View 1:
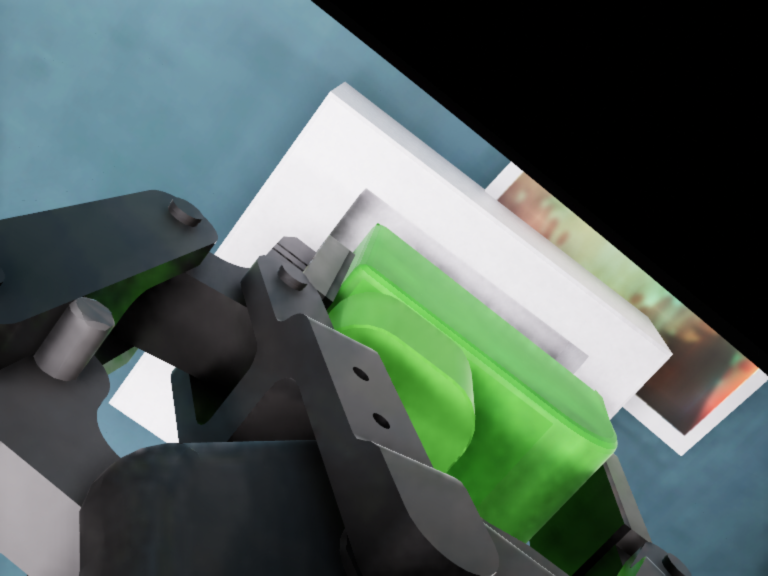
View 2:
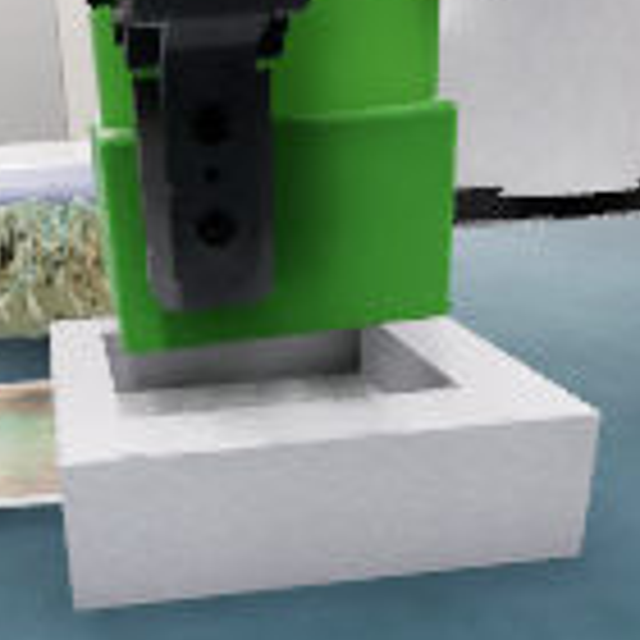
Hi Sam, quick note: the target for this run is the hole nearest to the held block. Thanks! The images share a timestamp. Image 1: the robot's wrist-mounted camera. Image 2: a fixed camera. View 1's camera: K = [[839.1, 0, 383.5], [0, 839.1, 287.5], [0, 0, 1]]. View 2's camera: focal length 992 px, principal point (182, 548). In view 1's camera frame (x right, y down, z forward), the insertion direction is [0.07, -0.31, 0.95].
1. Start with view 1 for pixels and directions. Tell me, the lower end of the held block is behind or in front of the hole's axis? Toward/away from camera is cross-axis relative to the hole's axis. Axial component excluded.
Behind

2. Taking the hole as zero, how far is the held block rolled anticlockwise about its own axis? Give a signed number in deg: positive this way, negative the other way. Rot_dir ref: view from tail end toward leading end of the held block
-0.6

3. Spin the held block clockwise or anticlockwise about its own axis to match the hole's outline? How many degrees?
0.6° anticlockwise

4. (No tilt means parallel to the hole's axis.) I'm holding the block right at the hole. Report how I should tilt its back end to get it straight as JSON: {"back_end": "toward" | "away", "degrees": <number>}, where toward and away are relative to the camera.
{"back_end": "away", "degrees": 2.7}

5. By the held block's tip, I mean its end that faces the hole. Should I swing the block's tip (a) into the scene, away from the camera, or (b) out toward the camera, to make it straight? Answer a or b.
b

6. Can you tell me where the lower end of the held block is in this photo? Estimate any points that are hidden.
(403, 411)

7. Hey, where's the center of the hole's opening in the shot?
(393, 376)

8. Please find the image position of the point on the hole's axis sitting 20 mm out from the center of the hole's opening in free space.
(388, 414)

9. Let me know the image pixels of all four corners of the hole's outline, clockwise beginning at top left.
(365, 187), (589, 356), (418, 541), (207, 395)

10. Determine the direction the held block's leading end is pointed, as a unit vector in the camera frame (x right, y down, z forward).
[0.07, -0.26, 0.96]

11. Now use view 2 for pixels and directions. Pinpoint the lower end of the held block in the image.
(258, 295)

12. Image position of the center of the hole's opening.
(259, 356)

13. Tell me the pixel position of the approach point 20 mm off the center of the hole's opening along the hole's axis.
(258, 263)

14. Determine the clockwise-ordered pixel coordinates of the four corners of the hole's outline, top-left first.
(99, 332), (362, 310), (463, 388), (121, 419)

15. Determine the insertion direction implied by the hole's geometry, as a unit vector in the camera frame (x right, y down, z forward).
[0.05, 0.89, 0.45]

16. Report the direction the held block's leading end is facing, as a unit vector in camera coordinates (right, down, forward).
[0.08, 0.87, 0.48]

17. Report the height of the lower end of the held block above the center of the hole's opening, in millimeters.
12

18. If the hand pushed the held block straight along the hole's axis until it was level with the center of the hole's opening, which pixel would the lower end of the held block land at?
(259, 351)

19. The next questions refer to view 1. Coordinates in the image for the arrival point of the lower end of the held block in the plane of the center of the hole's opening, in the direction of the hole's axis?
(405, 388)

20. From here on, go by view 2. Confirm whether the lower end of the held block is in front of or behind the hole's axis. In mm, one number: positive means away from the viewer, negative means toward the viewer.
+4

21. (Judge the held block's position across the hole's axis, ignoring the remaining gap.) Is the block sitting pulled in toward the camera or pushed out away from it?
Pushed out away from the camera, 4 mm.
